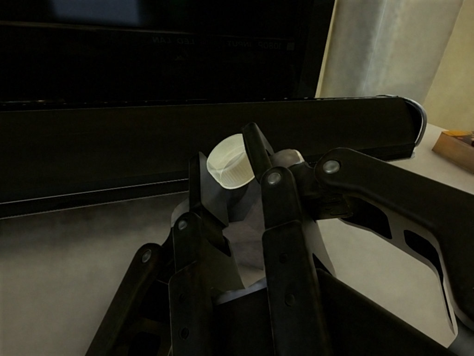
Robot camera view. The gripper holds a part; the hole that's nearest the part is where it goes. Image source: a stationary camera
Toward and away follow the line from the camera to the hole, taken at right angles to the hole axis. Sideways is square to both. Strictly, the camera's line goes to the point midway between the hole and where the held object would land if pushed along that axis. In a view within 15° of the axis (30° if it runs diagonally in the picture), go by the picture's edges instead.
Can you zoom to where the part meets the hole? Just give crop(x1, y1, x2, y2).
crop(190, 100, 330, 240)
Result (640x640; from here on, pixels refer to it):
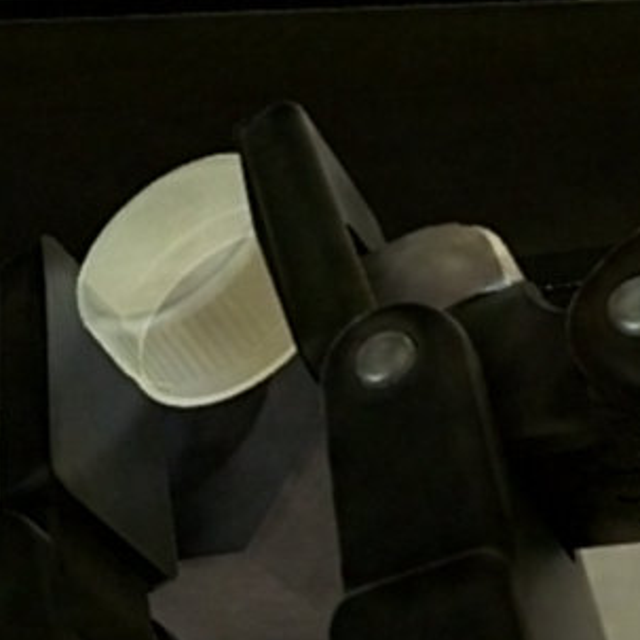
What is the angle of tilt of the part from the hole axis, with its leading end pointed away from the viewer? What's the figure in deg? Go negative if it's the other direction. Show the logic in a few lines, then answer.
If it were straight, the part would be seen about 45° from end-on
It's seen about 55° from end-on
Its back end leans 55 - 45 = 10° away from the viewer, so its leading end points toward the viewer
So: -10
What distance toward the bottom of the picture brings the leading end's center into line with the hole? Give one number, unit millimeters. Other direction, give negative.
12.2
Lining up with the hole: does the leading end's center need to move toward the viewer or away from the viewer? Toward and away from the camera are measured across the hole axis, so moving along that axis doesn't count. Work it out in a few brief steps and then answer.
Leading end at (232, 312), hole at (166, 393)
Gap along the axis ≈ 5.9 mm
Pushed straight in, it lands at (256, 338)
Its miss has a component of 26.3 px toward the viewer
Scale that way ≈ 5.99 px/mm
Offset = 26.3 / 5.99 = 4.4 mm
So: away
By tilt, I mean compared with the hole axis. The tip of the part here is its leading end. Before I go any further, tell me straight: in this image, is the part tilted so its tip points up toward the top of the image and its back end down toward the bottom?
No
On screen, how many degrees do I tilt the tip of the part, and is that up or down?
4°, up
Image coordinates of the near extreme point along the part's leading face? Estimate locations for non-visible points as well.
(289, 359)
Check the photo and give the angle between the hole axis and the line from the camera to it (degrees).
45
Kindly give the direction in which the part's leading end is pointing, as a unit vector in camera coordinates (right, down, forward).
[0.52, 0.62, 0.59]
